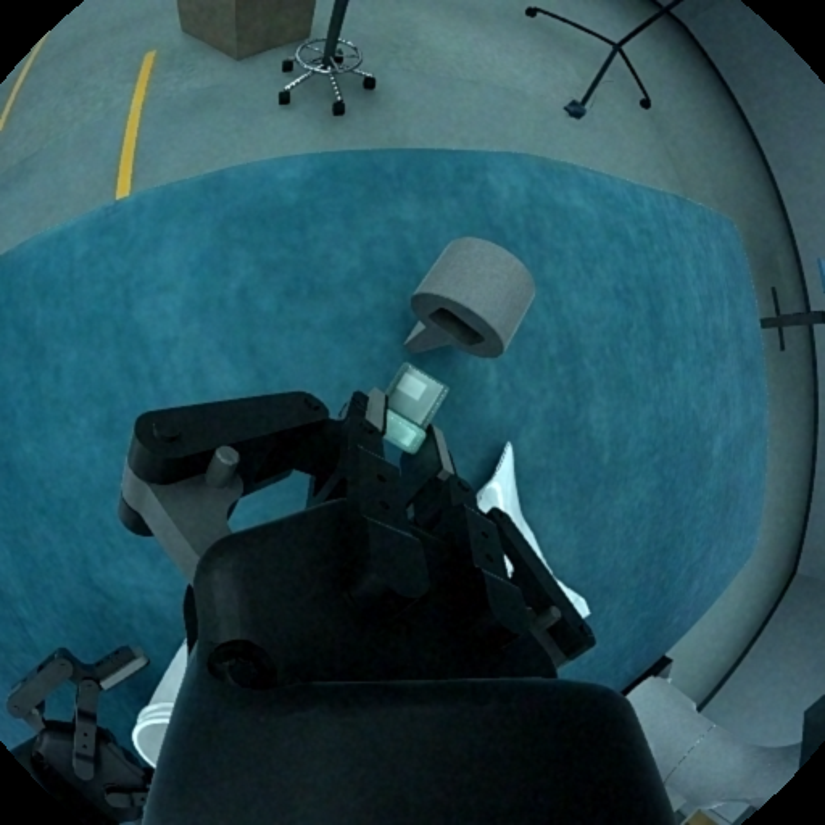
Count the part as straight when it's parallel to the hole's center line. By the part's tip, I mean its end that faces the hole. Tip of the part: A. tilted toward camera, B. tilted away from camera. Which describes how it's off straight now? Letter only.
A
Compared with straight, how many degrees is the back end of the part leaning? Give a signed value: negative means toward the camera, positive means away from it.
+5°
